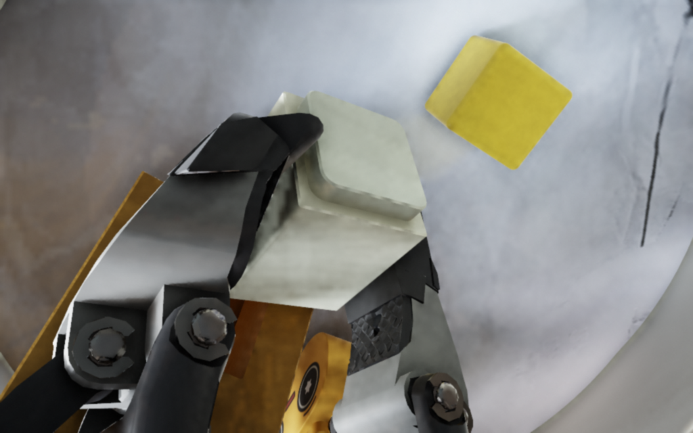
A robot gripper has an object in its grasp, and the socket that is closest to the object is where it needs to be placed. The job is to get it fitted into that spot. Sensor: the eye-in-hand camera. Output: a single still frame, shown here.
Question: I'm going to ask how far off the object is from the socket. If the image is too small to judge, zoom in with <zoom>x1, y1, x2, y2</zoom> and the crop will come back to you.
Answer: <zoom>40, 63, 410, 433</zoom>
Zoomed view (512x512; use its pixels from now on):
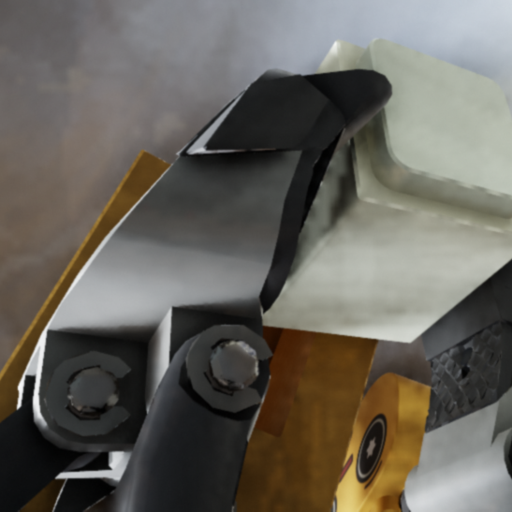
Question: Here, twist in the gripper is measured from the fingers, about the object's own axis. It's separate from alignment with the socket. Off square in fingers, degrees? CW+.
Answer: -9°
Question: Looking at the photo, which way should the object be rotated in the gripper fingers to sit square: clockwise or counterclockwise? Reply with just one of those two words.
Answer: clockwise
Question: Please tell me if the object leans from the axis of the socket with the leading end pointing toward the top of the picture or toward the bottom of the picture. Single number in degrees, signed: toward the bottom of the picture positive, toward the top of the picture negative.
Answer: 8
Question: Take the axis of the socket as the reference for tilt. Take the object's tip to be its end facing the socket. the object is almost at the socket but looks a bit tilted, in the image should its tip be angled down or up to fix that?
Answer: its tip should be angled up.
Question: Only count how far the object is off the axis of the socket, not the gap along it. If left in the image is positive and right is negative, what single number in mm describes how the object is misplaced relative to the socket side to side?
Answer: -10.6 mm
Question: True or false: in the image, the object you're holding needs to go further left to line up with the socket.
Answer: True
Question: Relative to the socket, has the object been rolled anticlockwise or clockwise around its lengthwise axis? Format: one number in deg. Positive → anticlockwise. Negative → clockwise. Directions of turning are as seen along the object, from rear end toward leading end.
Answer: 20
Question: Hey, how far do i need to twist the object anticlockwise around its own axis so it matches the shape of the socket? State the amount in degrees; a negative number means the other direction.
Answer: -20
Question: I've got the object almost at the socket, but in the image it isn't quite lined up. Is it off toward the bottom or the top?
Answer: top
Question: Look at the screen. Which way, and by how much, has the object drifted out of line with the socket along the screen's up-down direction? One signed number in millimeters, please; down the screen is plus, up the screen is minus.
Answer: -8.3 mm
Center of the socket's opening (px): (232, 321)
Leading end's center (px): (329, 259)
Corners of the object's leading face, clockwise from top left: (247, 175), (389, 208), (411, 343), (251, 325)
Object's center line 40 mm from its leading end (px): (449, 122)
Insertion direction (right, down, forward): [-0.55, 0.44, 0.71]
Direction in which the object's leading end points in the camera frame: [-0.53, 0.55, 0.64]
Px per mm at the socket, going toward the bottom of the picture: 5.0
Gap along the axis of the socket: 18.6 mm
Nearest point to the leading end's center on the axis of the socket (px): (270, 286)
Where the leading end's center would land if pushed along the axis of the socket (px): (287, 295)
